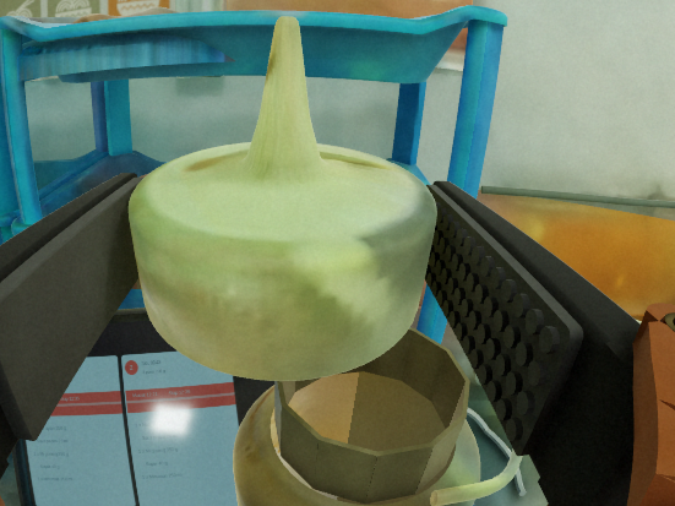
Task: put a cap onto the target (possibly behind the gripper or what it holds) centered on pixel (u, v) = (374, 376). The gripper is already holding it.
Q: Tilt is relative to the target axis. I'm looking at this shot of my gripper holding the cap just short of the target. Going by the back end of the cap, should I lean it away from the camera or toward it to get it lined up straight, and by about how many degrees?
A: Away from the camera, 3°

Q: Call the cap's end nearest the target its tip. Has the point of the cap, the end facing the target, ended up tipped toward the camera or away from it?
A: Away from it

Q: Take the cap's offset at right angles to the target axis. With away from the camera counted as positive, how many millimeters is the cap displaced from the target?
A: -7.0 mm

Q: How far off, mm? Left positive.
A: 26.5 mm

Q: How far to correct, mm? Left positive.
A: -26.5 mm
